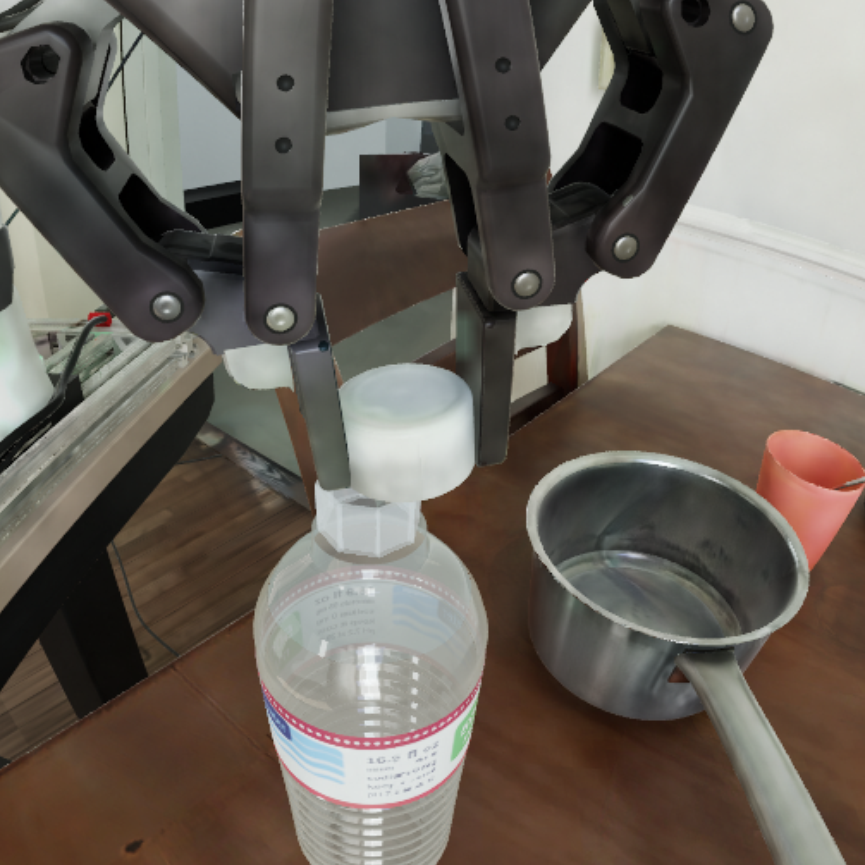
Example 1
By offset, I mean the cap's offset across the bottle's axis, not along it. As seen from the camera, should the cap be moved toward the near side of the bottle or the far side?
far
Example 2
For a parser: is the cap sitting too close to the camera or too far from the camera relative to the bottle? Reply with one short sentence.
It is too close to the camera.
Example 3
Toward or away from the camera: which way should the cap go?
Away from the camera
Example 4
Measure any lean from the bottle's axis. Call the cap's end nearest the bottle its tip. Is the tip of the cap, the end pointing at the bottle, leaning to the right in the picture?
Yes
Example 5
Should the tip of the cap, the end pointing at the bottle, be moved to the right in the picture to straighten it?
No
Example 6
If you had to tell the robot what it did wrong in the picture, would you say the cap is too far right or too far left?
I'd say it's too far right.
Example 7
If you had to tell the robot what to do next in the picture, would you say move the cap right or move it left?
I'd say move it left.
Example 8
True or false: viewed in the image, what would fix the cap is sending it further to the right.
False
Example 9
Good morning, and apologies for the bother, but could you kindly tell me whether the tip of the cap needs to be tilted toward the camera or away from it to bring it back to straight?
Toward
